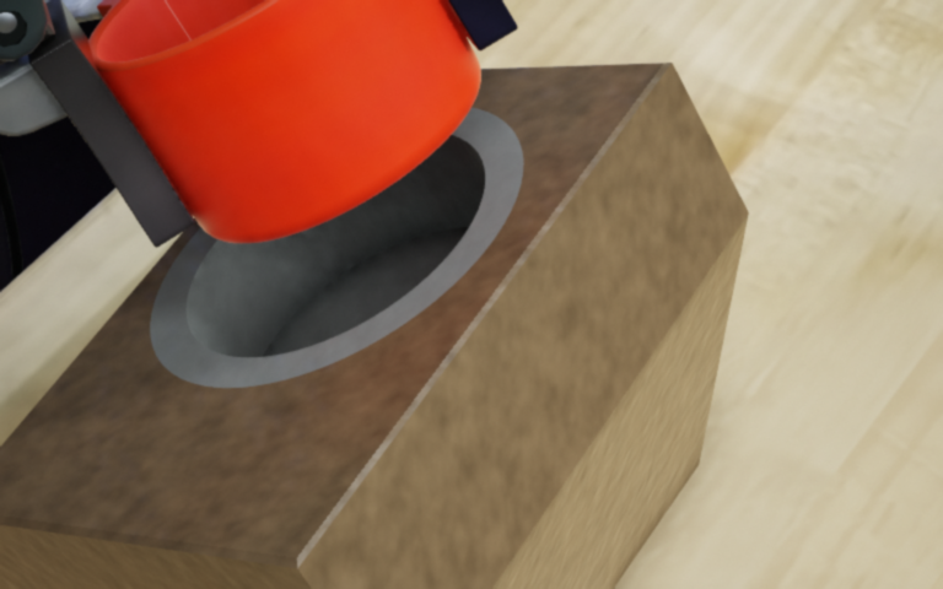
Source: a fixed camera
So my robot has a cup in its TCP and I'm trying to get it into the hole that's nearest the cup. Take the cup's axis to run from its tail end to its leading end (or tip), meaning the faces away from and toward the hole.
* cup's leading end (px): (346, 154)
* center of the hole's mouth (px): (333, 240)
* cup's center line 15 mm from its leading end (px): (299, 76)
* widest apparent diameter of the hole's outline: 337 px
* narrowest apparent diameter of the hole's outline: 162 px
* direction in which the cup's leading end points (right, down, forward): [0.47, 0.79, 0.40]
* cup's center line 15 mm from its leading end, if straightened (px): (302, 80)
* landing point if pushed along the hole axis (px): (381, 211)
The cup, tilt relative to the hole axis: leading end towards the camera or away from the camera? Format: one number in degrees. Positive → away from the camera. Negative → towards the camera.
-8
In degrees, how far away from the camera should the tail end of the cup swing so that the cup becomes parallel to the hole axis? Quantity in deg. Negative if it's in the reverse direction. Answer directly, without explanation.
-8
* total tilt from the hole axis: 8 degrees
